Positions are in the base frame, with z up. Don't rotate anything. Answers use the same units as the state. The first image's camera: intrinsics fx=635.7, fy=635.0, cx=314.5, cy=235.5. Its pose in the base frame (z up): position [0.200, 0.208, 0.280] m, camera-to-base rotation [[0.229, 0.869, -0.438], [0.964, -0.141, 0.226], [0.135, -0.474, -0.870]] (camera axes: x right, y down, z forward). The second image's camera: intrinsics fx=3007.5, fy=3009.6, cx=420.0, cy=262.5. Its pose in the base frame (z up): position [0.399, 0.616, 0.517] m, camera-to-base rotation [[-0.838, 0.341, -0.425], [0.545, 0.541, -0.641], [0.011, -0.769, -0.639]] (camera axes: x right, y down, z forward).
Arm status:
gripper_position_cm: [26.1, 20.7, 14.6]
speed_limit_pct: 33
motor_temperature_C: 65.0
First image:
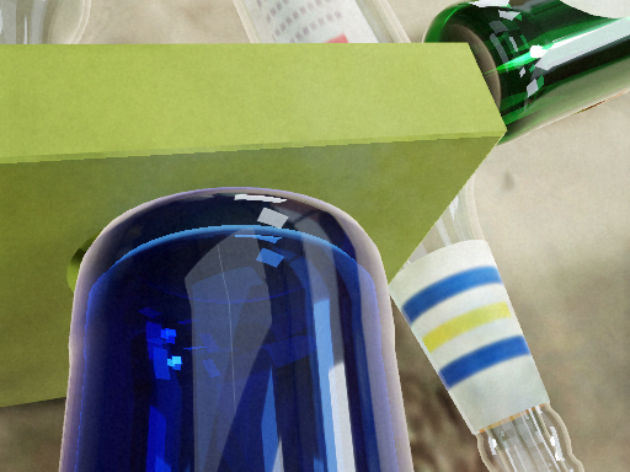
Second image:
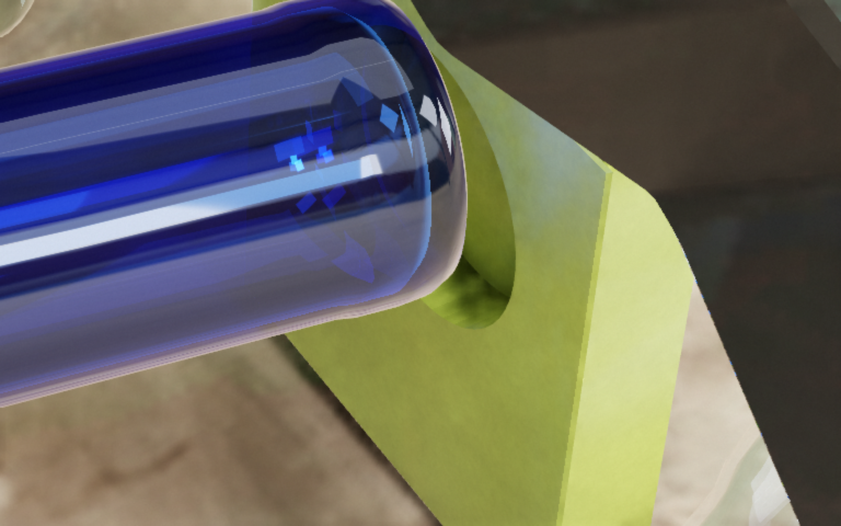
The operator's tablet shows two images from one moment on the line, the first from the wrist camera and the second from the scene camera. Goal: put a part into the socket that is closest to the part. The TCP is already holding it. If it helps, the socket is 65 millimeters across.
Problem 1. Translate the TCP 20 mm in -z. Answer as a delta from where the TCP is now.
[0.0, 0.0, -2.0]
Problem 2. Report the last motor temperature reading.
65.0 C
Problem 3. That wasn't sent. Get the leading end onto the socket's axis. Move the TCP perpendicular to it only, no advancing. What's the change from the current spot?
[0.0, -0.4, -1.6]
